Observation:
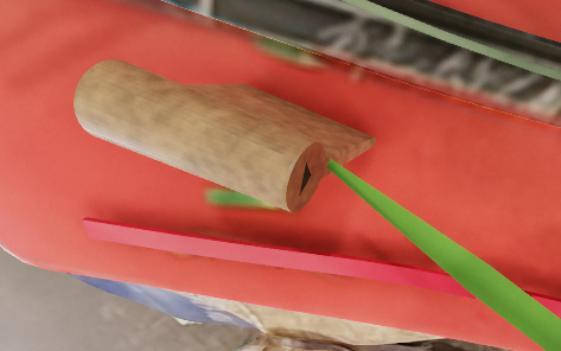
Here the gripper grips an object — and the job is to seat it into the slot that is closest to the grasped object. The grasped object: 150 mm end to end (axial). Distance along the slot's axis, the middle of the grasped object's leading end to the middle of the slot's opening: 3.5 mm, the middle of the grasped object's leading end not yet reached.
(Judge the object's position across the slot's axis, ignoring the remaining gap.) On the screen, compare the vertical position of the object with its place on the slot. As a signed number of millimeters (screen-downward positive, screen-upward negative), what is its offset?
-4 mm
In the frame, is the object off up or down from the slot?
up
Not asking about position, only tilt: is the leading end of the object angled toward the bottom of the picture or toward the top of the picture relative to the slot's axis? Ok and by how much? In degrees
up, 15 degrees
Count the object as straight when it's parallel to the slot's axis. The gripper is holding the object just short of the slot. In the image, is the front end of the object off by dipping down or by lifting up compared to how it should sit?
up
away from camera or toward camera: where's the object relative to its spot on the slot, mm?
toward camera, 1 mm
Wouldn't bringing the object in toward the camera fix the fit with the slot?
No
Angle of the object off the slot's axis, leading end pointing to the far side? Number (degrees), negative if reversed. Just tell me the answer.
7
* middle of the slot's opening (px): (306, 177)
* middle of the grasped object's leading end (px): (329, 163)
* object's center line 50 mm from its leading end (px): (530, 315)
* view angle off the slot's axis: 69 degrees
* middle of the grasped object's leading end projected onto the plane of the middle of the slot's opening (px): (312, 155)
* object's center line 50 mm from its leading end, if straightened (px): (558, 256)
